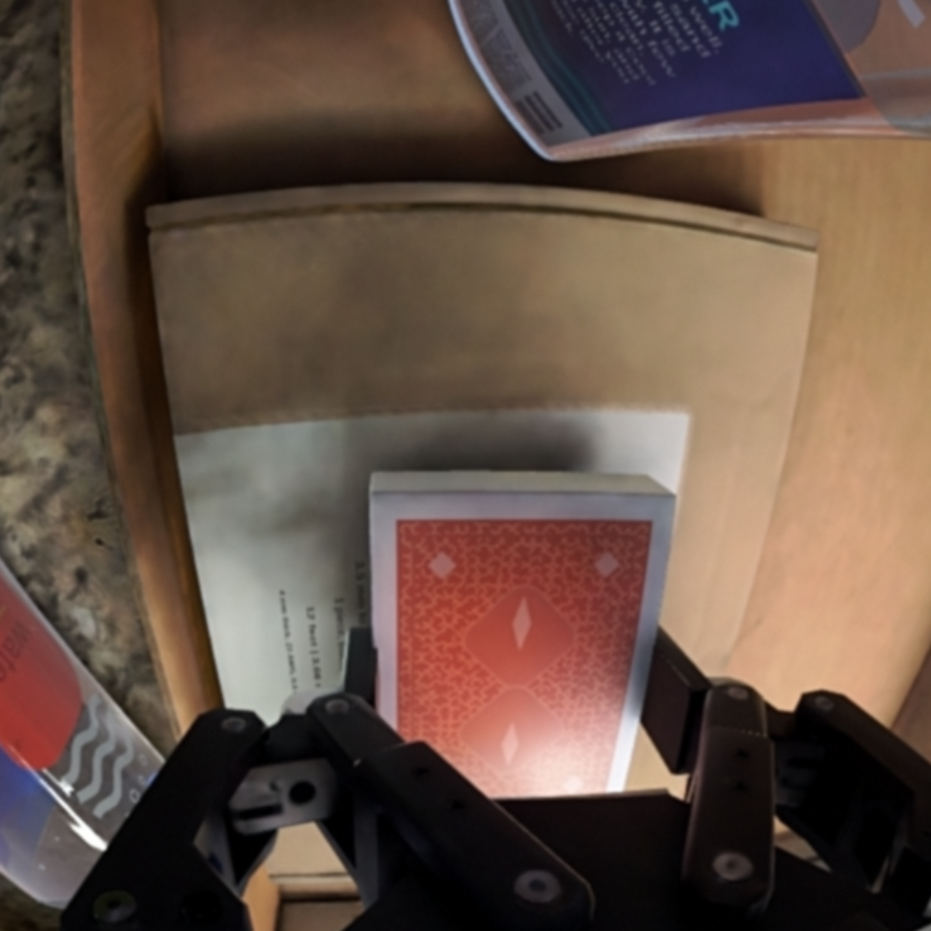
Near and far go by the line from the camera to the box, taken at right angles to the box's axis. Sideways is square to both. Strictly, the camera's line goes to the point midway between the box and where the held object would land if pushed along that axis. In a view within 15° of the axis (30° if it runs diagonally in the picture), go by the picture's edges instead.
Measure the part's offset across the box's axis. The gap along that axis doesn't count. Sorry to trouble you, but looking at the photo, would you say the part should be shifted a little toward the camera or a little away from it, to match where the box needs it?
away

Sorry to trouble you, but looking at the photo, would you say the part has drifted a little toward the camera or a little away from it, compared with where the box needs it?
toward

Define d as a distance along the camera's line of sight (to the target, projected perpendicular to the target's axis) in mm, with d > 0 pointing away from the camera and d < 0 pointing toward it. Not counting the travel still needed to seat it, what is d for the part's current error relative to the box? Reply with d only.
-7.6

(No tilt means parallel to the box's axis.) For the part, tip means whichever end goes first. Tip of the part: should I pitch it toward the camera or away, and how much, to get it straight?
Toward, 10°

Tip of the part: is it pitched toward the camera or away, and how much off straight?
Away, 10°

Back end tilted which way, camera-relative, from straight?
Toward the camera.
